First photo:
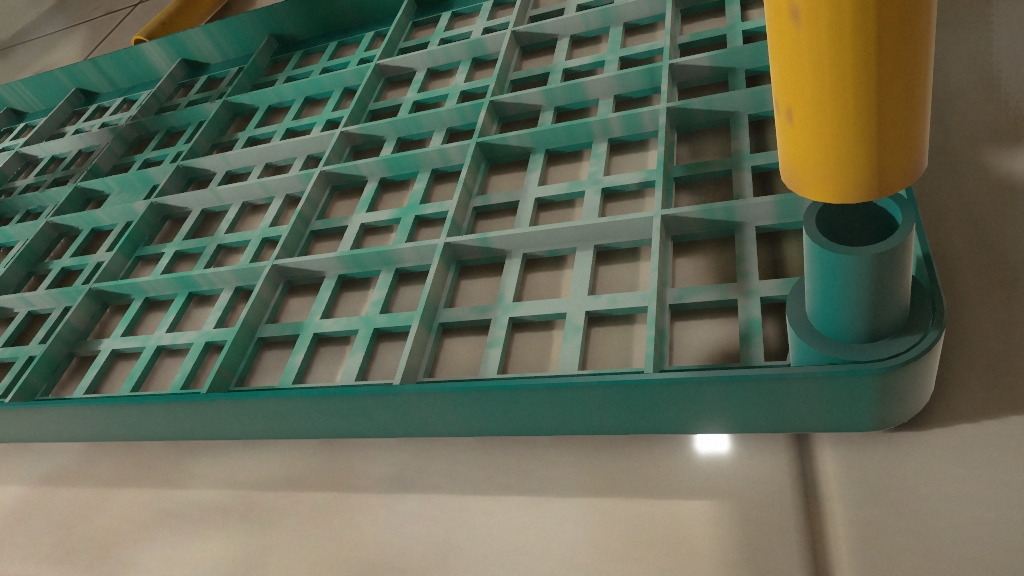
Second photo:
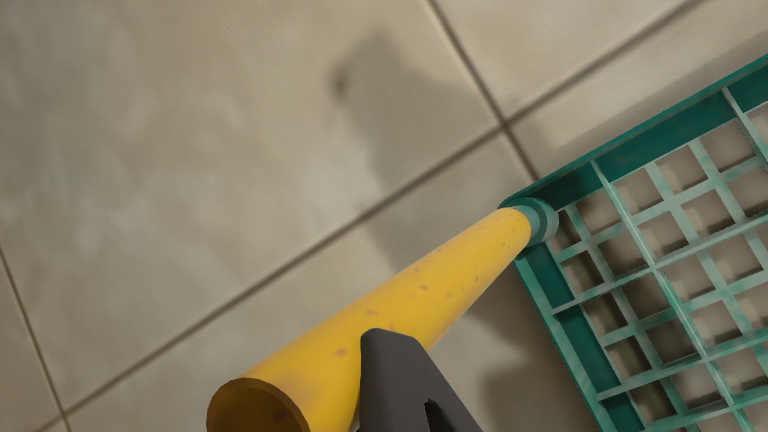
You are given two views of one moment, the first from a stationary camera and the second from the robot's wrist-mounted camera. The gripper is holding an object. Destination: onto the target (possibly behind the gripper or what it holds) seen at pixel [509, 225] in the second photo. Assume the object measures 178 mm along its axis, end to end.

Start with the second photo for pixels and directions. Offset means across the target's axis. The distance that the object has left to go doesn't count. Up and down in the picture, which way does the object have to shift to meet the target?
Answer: Up
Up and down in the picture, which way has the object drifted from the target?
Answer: Down
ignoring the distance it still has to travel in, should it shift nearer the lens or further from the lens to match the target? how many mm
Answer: further from the lens, 1 mm
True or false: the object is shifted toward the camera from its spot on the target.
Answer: True
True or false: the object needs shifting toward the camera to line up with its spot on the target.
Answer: False
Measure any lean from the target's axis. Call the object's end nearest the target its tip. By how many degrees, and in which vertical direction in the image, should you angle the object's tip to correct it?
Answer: 7.0° down
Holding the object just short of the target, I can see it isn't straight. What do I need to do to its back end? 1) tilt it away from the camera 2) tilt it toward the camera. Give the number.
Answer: 1
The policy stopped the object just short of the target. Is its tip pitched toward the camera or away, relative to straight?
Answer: Its tip is pitched away from the camera.
